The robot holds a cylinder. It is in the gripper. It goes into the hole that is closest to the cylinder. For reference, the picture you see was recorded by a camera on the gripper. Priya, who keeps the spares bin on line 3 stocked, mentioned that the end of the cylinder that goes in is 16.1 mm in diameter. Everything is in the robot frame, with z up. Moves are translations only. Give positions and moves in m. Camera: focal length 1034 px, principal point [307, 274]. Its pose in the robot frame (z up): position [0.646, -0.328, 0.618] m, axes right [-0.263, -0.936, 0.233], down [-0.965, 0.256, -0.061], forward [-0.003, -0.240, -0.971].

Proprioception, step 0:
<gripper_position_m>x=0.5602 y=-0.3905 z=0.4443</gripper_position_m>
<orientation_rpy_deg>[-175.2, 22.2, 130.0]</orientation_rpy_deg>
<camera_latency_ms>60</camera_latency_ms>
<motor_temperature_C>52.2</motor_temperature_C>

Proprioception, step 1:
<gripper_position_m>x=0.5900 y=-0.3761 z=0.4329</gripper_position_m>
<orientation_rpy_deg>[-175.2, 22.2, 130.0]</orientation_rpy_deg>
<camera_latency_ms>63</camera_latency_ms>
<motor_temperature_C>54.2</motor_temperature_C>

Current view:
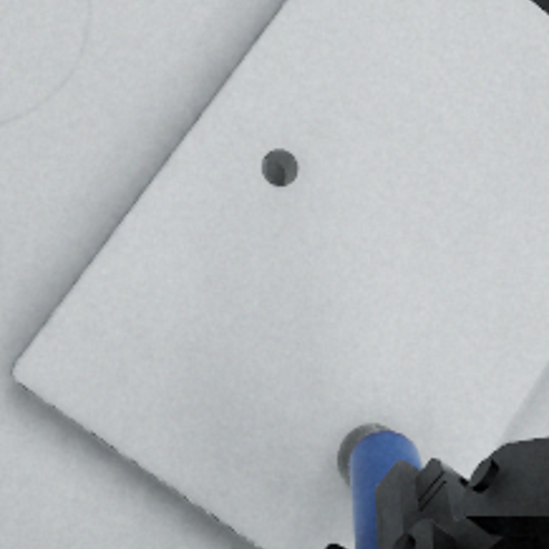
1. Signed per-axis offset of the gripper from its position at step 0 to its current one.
x=0.0298 y=0.0144 z=-0.0114

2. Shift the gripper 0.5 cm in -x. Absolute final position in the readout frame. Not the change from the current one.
x=0.5850 y=-0.3761 z=0.4329

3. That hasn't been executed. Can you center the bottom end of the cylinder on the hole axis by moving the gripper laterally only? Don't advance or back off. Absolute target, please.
x=0.5885 y=-0.3776 z=0.4329
